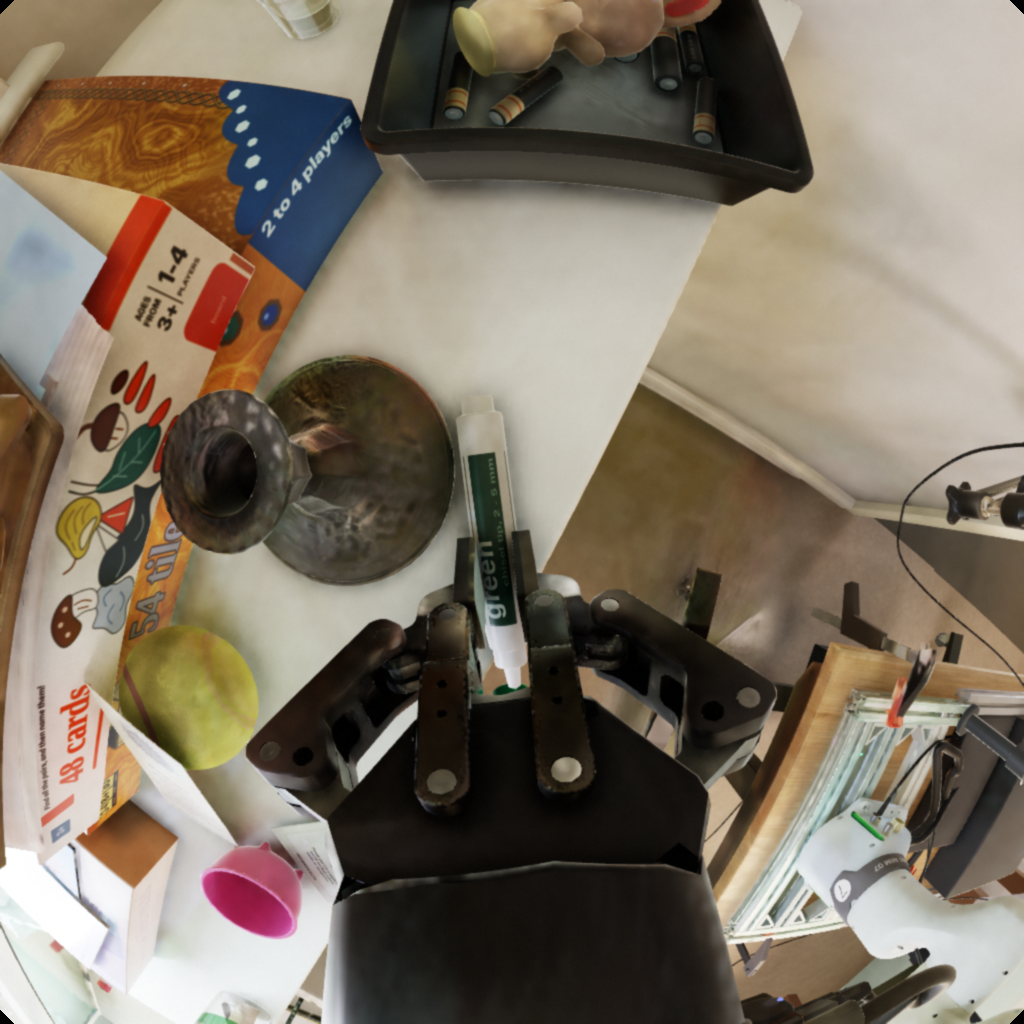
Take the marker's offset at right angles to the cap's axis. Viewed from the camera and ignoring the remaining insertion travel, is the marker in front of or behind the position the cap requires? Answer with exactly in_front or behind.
in_front
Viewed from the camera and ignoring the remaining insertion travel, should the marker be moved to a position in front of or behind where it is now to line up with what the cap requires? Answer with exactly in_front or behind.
behind
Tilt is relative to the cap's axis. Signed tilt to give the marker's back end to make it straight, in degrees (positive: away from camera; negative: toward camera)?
+2°
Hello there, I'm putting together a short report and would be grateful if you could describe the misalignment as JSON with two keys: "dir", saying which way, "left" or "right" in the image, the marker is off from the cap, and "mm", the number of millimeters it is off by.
{"dir": "right", "mm": 1.8}
